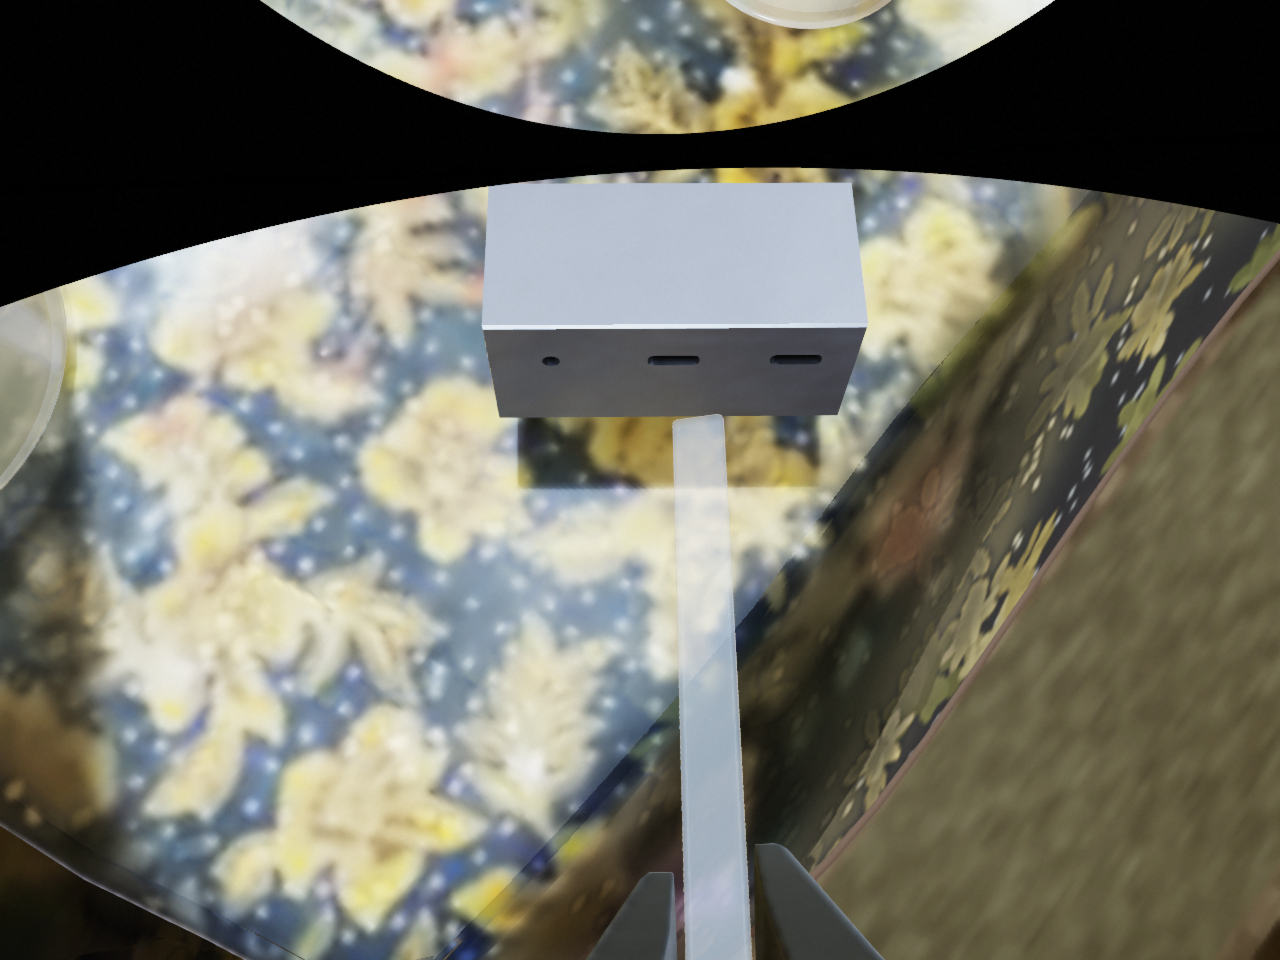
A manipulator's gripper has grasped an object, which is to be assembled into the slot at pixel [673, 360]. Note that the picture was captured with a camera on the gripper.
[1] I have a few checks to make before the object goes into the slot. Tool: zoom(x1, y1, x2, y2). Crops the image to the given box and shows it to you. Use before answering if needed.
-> zoom(400, 160, 920, 680)
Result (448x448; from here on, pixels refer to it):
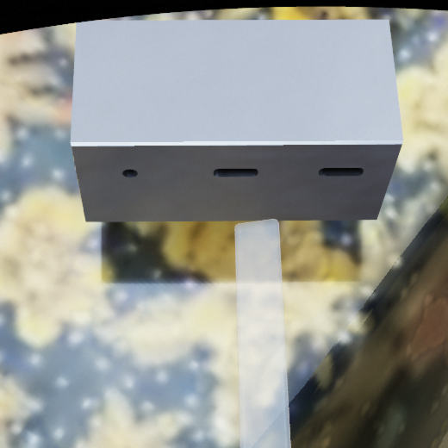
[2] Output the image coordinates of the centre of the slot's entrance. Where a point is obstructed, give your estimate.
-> [235, 172]
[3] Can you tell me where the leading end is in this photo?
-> [256, 222]
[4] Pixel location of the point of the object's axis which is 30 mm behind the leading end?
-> [263, 396]
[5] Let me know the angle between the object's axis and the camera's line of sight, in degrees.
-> 55°
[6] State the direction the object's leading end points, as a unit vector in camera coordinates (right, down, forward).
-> [-0.01, -0.85, 0.53]
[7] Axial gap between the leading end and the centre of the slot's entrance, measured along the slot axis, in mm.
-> 14 mm
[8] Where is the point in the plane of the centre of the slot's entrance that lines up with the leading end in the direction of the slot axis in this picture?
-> [253, 145]
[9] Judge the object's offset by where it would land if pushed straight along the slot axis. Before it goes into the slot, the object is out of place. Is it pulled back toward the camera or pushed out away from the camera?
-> Pulled back
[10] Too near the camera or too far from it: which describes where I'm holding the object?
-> Too near the camera.
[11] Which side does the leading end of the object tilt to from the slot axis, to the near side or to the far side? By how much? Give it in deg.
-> far side, 6°
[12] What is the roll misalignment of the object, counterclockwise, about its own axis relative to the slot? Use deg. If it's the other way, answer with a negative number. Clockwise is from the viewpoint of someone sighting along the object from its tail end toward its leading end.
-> +14
